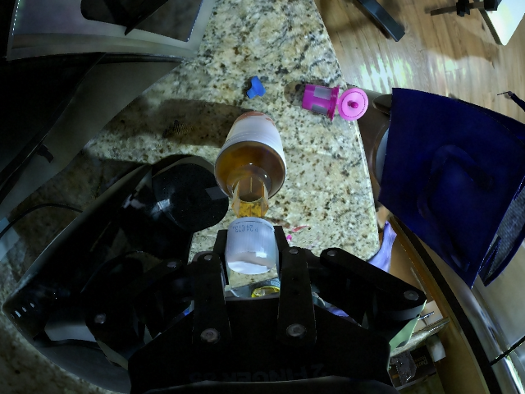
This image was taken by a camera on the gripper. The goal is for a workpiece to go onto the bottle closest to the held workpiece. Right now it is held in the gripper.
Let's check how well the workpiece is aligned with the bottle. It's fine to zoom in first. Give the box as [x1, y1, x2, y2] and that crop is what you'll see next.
[180, 160, 310, 290]
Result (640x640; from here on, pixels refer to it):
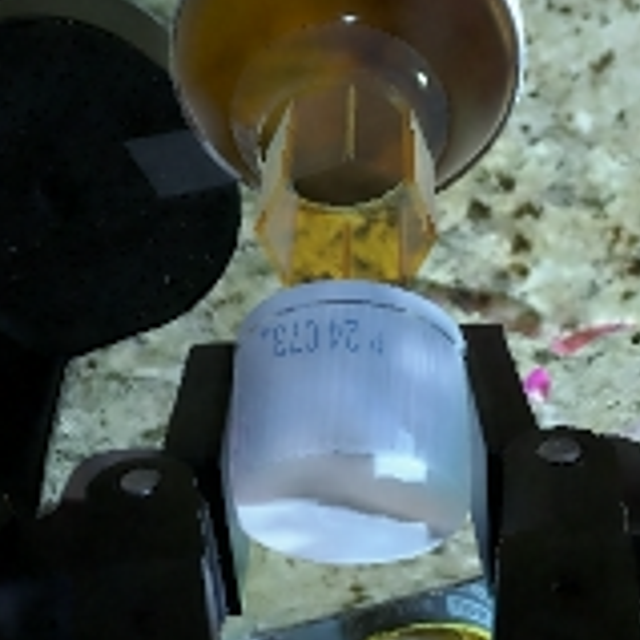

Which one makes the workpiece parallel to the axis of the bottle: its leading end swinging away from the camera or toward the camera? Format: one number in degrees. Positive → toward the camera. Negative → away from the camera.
-15

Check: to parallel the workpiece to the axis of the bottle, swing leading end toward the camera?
no

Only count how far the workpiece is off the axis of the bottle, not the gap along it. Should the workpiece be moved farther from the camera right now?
No

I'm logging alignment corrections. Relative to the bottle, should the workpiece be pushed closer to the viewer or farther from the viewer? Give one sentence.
It should be pushed closer to the viewer.

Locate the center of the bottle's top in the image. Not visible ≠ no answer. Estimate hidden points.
(345, 234)

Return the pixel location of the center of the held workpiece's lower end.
(350, 351)

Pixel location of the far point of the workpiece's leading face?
(346, 413)

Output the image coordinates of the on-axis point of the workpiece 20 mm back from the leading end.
(346, 484)

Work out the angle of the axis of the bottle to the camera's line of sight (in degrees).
34°

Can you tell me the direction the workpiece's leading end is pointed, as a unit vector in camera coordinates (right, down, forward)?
[-0.01, -0.72, 0.69]

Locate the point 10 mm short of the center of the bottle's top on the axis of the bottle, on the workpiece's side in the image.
(343, 276)

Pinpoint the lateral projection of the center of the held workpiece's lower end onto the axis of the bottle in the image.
(341, 303)

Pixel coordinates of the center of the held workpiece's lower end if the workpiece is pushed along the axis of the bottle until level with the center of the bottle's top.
(353, 281)

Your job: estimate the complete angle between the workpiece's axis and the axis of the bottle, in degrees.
15°
